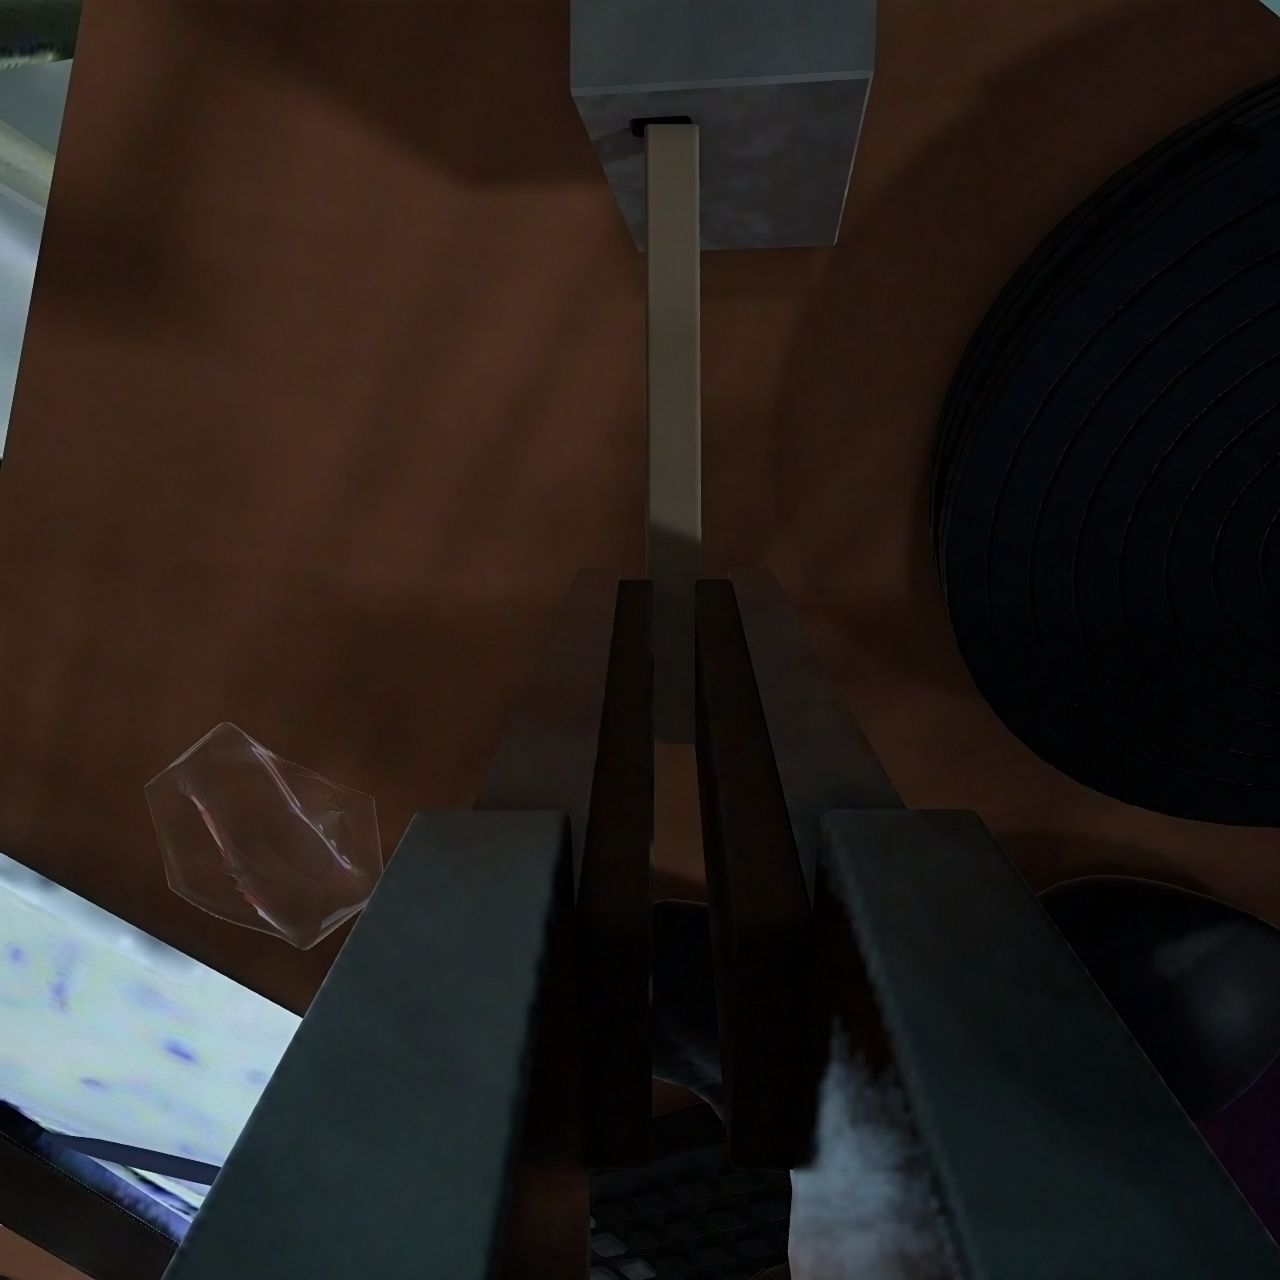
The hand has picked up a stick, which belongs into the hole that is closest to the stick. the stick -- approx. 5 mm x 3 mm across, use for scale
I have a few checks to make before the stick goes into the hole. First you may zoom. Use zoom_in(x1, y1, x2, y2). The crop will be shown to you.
zoom_in(480, 50, 880, 450)
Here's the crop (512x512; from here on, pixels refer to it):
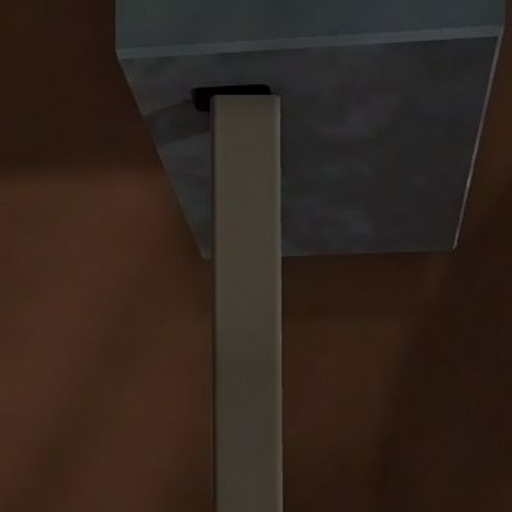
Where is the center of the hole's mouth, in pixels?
[231, 98]
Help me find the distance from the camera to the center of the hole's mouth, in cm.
9.6 cm
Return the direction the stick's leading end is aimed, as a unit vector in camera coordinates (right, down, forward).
[0.00, -1.00, 0.03]
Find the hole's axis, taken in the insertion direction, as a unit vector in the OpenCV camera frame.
[0.01, -1.00, -0.10]
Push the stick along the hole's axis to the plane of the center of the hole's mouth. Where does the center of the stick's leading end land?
[244, 99]
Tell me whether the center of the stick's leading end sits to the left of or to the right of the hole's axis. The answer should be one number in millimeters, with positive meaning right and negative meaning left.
1
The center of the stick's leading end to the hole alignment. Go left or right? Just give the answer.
Left
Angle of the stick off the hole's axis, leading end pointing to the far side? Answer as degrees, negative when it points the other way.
7
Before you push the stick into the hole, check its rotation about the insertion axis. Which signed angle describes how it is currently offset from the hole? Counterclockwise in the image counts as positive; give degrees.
-8°
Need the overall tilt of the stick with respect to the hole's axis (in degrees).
7
